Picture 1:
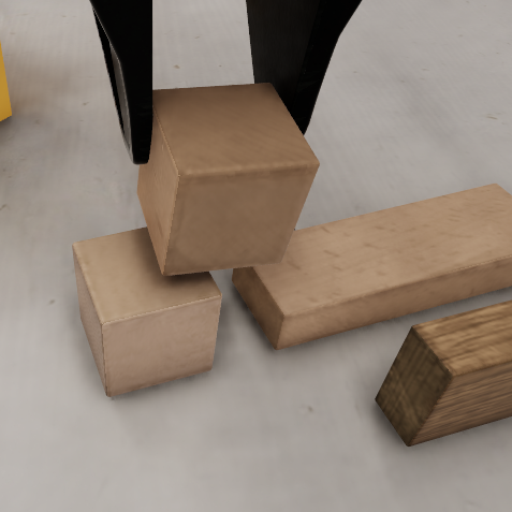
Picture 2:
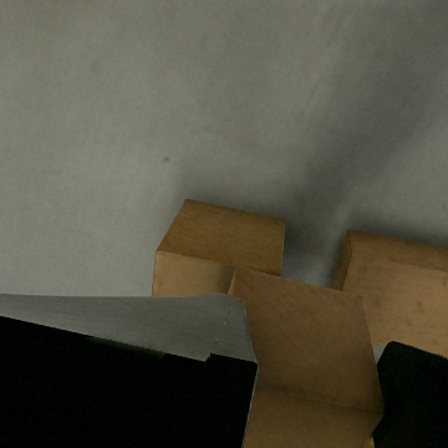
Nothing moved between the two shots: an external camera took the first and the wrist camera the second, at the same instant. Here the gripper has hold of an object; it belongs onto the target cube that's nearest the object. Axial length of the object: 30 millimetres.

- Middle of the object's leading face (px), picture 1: (205, 227)
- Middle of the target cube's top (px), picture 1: (143, 266)
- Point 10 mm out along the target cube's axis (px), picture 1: (143, 235)
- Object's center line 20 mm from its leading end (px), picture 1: (220, 162)
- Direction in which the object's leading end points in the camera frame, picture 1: [-0.05, 0.61, 0.79]
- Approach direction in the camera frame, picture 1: [0.03, 0.67, 0.74]
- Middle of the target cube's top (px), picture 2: (210, 312)
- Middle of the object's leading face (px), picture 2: (282, 325)
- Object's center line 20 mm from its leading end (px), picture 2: (281, 398)
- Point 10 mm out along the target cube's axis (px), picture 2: (202, 340)
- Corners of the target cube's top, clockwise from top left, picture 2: (153, 249), (282, 275), (259, 366), (145, 346)
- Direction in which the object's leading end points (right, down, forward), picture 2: [-0.02, -0.55, 0.83]
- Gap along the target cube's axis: 5 mm
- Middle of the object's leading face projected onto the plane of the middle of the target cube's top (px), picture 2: (283, 313)
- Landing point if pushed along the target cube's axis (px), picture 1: (204, 241)

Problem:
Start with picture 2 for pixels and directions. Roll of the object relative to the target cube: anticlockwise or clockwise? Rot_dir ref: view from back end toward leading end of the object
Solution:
Clockwise

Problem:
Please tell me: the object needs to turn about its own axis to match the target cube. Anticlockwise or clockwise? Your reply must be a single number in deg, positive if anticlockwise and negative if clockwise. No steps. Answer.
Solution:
5

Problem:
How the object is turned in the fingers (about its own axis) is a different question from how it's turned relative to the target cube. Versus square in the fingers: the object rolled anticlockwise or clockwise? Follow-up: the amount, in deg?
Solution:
1 deg clockwise

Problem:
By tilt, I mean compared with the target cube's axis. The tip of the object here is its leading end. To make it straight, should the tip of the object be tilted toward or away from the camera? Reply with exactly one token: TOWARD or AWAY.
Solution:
AWAY

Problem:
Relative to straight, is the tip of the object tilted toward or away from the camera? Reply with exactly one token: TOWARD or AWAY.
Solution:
TOWARD

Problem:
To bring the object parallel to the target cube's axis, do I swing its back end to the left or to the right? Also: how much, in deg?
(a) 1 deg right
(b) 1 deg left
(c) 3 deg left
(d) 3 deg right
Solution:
c

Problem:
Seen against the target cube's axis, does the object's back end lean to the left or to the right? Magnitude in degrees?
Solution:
3 deg right

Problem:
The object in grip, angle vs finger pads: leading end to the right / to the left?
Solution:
Left

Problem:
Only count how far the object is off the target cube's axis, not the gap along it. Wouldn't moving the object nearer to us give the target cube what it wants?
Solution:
No

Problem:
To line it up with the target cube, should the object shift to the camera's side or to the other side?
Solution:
the other side

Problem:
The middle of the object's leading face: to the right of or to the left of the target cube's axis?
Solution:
Right
